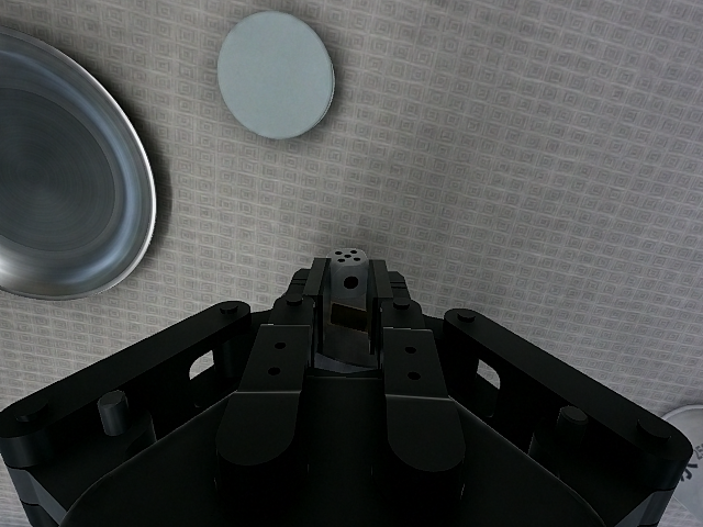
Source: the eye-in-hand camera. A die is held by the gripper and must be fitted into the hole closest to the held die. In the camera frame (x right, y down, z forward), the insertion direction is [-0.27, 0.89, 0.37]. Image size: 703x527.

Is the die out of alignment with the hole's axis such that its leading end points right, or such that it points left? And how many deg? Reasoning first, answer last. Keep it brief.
Leading end at (347, 289)
10 mm back along its center line: (347, 269)
If it were straight, that would be at (353, 269)
The difference has a component of 5.4 px left
At about 2.33 px/mm, that's 5.4 / 2.33 = 2.3 mm
Its tail end leans asin(2.3 / 10) = 13° that way, so its leading end points right
So: right, 13 deg
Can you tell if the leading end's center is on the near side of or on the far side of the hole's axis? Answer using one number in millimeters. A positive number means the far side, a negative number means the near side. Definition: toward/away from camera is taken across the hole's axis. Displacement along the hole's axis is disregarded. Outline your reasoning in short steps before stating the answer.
Leading end at (347, 289), hole at (351, 317)
Gap along the axis ≈ 12.0 mm
Pushed straight in, it lands at (339, 312)
Its miss has a component of 1.6 px to the far side
Scale that way ≈ 1.1 px/mm
Offset = 1.6 / 1.1 = 1.5 mm
So: 1.5
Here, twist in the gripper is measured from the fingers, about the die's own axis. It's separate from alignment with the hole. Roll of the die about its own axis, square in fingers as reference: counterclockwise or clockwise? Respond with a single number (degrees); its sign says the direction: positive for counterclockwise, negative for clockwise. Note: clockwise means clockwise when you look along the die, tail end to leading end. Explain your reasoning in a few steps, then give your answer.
Across its leading end, its midline runs from (328, 290) to (365, 287)
Square in the fingers, that would run from (328, 288) to (365, 289)
So it's rolled about 13° counterclockwise
So: 13
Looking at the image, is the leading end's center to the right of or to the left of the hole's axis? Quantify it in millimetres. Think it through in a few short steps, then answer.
Leading end at (347, 289), hole at (351, 317)
Gap along the axis ≈ 12.0 mm
Pushed straight in, it lands at (339, 312)
Its miss has a component of 12.9 px left
Scale that way ≈ 2.22 px/mm
Offset = 12.9 / 2.22 = 5.8 mm
So: left, 5.8 mm
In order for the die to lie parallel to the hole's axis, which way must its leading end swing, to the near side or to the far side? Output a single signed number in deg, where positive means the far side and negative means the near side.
-9
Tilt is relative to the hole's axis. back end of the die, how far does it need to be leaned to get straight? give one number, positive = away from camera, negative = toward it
+9°
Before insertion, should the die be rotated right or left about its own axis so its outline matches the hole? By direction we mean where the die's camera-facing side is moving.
left
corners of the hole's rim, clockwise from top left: (332, 302), (370, 312), (372, 333), (330, 323)
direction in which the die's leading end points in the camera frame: [-0.02, 0.87, 0.49]
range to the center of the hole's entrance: 17.3 cm
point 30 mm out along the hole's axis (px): (371, 257)
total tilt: 16 deg
